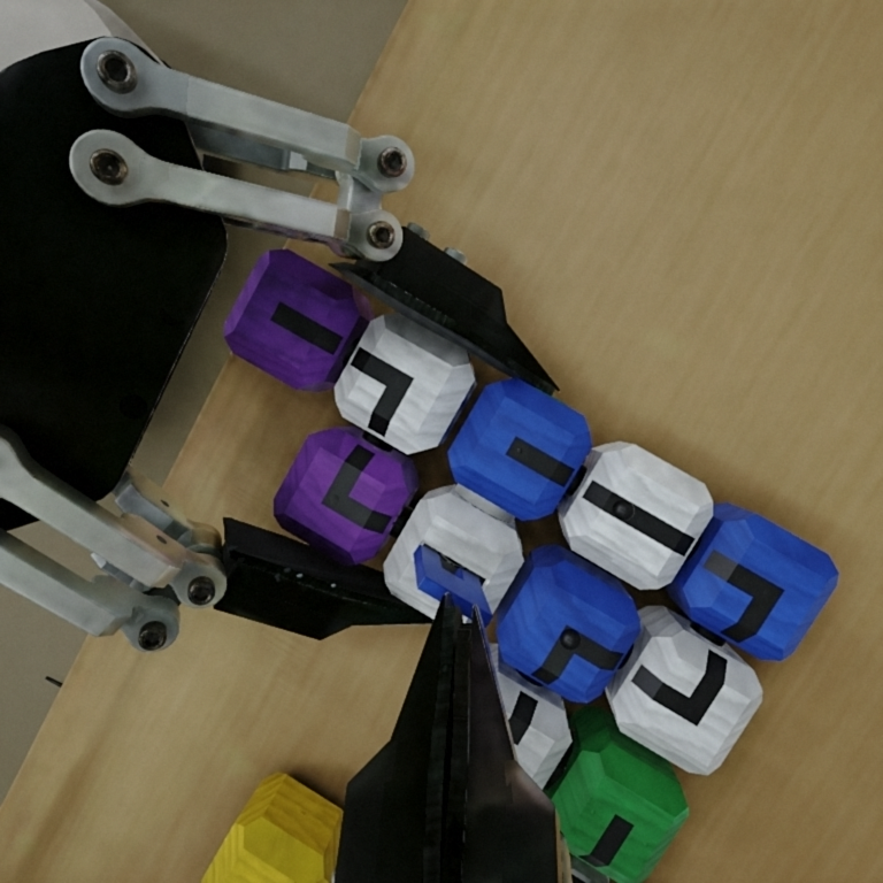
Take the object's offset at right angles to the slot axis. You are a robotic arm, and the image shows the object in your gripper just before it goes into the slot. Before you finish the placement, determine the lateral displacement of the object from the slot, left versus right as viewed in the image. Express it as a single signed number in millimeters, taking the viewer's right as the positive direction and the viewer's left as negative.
-1.0 mm
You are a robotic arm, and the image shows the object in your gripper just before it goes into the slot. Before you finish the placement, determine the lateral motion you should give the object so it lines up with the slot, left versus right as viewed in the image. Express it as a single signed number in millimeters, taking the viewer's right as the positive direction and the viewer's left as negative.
+1.0 mm
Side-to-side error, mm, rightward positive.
-1.0 mm
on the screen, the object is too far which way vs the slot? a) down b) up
b
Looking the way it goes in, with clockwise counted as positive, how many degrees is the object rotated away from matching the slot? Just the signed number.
+3.2
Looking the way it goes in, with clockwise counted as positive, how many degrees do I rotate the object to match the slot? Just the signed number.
-3.2
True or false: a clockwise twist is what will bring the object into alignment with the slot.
False
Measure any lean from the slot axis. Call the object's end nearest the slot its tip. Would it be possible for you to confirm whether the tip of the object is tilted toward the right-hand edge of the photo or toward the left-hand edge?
It is tilted toward the left-hand edge.
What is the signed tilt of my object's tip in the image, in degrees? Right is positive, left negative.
-10.3°
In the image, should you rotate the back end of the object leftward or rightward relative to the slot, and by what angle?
Leftward, 10.3°
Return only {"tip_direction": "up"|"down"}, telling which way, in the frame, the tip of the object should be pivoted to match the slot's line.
{"tip_direction": "down"}
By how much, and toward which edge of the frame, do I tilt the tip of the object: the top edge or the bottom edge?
6.3° toward the bottom edge
